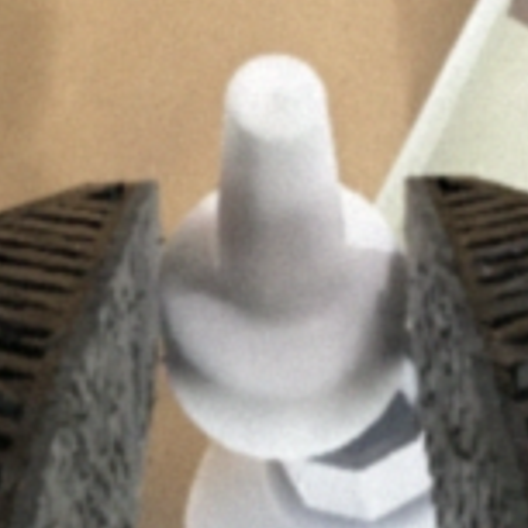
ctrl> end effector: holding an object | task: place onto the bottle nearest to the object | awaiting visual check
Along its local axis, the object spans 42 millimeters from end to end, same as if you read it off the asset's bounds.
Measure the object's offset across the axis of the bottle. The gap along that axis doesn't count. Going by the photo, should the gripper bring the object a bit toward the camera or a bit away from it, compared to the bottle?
A bit toward the camera, 3 mm.
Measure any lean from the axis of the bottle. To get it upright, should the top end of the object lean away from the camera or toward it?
away
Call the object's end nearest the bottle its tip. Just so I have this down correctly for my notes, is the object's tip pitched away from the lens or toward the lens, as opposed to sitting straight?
Away
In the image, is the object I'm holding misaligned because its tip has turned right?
No
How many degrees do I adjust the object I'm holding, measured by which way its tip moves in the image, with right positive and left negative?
5.1°
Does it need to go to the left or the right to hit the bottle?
right
